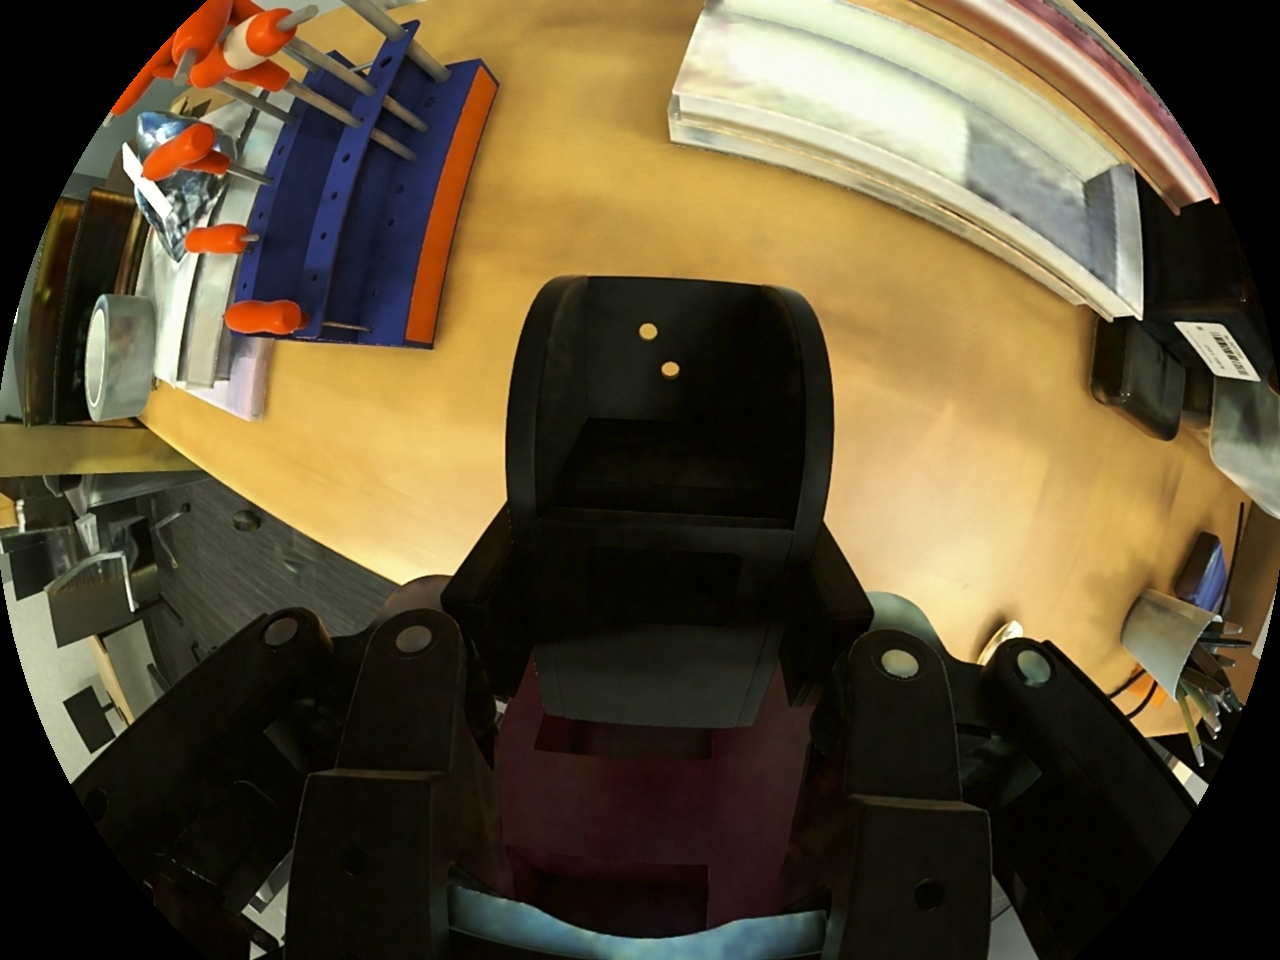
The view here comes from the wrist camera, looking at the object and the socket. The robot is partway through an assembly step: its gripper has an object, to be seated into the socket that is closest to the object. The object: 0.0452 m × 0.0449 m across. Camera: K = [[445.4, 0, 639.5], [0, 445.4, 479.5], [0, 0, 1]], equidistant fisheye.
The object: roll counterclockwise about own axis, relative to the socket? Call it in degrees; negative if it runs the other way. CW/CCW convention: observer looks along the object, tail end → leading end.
+2

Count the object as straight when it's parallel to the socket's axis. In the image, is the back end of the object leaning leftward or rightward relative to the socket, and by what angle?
Rightward, 8°

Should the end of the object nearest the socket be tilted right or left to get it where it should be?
right

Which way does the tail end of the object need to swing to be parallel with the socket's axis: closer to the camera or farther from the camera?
farther

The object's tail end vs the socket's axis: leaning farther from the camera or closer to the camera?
closer

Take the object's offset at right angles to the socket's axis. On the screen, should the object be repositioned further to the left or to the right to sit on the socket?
It should be repositioned further to the left.

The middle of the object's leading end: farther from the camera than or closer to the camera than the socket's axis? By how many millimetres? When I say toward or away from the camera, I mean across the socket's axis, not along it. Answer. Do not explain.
closer, 5.1 mm

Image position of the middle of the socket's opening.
(630, 687)

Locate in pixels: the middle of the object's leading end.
(653, 649)

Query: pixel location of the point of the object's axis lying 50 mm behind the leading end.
(666, 463)

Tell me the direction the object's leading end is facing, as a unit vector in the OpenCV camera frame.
[-0.03, 0.89, 0.46]

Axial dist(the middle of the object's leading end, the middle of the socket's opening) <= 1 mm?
no

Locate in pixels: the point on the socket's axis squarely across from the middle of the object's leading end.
(619, 640)

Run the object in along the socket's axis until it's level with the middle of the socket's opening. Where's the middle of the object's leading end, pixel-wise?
(660, 696)
